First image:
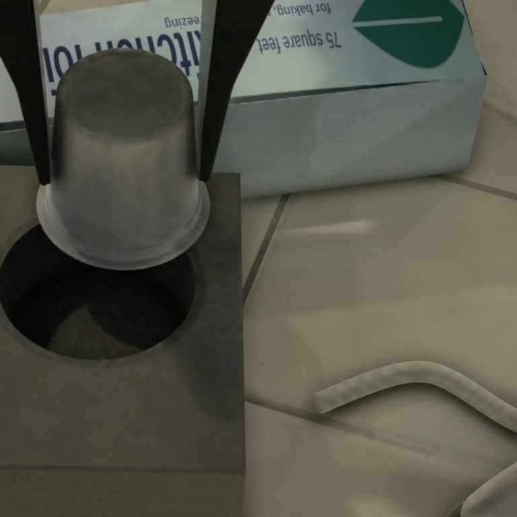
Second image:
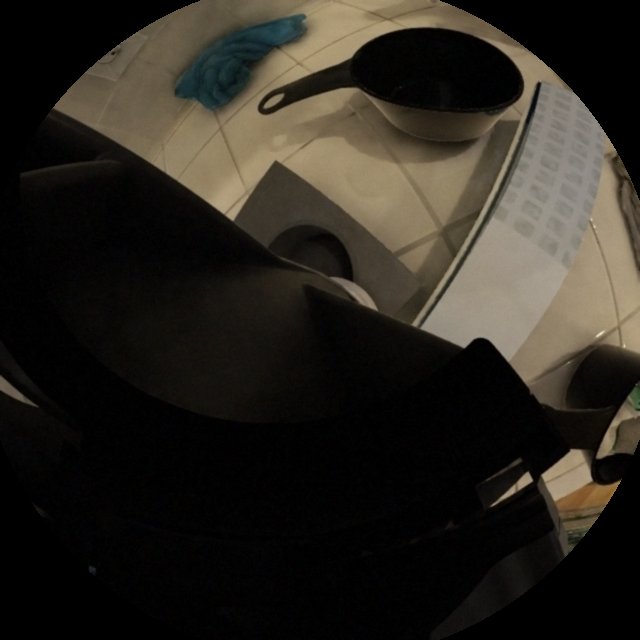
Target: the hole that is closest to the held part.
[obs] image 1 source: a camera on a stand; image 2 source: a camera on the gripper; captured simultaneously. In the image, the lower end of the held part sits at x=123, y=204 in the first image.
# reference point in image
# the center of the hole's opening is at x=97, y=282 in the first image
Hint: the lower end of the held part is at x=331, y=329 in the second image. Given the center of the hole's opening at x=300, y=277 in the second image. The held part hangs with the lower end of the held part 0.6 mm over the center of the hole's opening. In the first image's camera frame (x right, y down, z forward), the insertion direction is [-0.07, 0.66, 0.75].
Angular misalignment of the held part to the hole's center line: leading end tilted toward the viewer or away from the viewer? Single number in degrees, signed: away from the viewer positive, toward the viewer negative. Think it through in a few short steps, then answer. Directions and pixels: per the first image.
Leading end at x=123, y=204
30 mm back along its center line: x=124, y=133
If it were straight, that would be at x=124, y=132
The difference has a component of 1.2 px toward the viewer
At about 2.48 px/mm, that's 1.2 / 2.48 = 0.5 mm
Its tail end leans asin(0.5 / 30) = 1° that way, so its leading end points away from the viewer
=> 1
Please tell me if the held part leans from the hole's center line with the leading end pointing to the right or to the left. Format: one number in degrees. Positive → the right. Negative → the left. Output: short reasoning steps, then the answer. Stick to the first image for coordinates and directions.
Leading end at x=123, y=204
30 mm back along its center line: x=124, y=133
If it were straight, that would be at x=124, y=132
The difference has a component of 0.2 px to the right
At about 3.52 px/mm, that's 0.2 / 3.52 = 0.1 mm
Its tail end leans asin(0.1 / 30) = 0° that way
=> 0
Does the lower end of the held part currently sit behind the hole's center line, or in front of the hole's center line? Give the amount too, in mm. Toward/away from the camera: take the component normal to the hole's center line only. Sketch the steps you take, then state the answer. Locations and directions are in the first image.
The first image: leading end at x=123, y=204, hole at x=97, y=282
The second image: leading end at x=331, y=329, hole at x=300, y=277
Let g be the gap along the axis, d the offset away from the first image's camera, and s the offset to the right in the first image
s ≈ 7.5 mm
In the first image it looks 23.2 mm out along the axis: 0.65 g + 0.76 d - 0.01 s = 23.2
In the second image it looks -15.4 mm out along the axis: 0.5 g - 0.66 d + 0.56 s = -15.4
Solving: g = 0.6 mm, d = 30.1 mm
=> behind, 30.1 mm
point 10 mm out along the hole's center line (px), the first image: x=97, y=259
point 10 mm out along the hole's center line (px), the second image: x=290, y=277
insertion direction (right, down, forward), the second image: [0.43, -0.15, 0.89]
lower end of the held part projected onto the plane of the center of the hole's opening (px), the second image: x=331, y=328
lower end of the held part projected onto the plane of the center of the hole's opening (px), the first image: x=123, y=205
